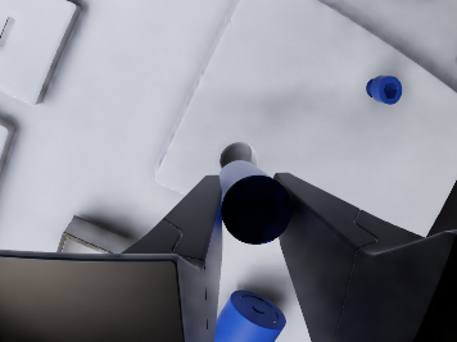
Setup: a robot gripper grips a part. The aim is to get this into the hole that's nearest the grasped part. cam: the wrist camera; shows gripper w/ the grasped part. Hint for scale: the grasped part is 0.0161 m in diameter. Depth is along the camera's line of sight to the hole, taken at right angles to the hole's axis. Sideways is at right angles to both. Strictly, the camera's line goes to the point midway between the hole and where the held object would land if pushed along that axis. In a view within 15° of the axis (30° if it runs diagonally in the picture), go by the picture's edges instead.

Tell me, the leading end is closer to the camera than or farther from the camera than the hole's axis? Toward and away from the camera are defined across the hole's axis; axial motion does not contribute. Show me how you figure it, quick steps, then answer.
Leading end at [239, 183], hole at [238, 160]
Gap along the axis ≈ 38.6 mm
Pushed straight in, it lands at [226, 157]
Its miss has a component of 9.4 px closer to the camera
Scale that way ≈ 2.16 px/mm
Offset = 9.4 / 2.16 = 4.4 mm
So: closer
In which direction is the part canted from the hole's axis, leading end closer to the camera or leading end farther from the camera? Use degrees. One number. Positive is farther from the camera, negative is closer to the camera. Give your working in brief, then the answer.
Leading end at [239, 183]
30 mm back along its center line: [248, 197]
If it were straight, that would be at [256, 215]
The difference has a component of 19.3 px closer to the camera
At about 3.34 px/mm, that's 19.3 / 3.34 = 5.8 mm
Its rear end leans asin(5.8 / 30) = 11° that way, so its leading end points farther from the camera
So: +11
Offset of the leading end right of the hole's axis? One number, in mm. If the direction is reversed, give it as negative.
-4.1
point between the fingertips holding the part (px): [241, 191]
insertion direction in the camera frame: [-0.10, -0.20, 0.97]
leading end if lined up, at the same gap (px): [255, 187]
